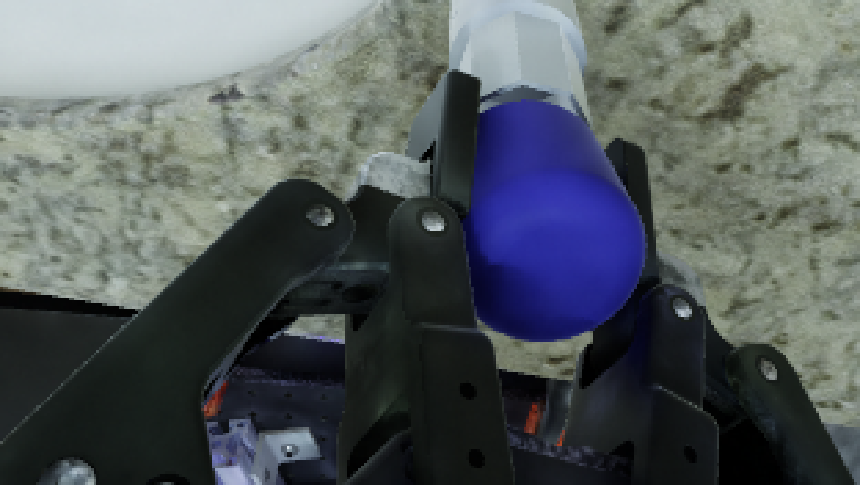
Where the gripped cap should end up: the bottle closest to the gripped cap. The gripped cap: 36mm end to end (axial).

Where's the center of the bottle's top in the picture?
[525, 137]
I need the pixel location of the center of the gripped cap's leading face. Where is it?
[521, 178]
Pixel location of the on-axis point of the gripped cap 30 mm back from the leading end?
[550, 257]
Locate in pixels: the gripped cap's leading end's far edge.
[529, 249]
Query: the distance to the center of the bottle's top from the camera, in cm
18.1 cm
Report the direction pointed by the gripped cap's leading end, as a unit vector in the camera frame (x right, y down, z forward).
[-0.15, -0.42, 0.89]
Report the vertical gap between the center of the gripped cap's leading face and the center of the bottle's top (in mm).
12.6 mm
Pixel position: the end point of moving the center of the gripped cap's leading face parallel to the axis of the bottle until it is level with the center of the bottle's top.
[519, 143]
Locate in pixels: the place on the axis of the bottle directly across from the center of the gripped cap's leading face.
[528, 171]
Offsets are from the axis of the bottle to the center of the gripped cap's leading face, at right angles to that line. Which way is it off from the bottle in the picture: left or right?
Left
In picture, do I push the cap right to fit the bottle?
Yes
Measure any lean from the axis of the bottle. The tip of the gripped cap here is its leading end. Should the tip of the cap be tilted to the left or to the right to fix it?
The tip should be tilted to the right.
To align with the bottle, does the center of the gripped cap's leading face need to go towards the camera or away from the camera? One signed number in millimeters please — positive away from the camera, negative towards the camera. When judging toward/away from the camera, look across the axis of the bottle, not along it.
-1.7
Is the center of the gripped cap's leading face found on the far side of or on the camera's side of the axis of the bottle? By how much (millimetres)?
Far side, 1.7 mm
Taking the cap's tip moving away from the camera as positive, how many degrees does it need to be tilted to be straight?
-10°
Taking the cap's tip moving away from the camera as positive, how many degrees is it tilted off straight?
10°
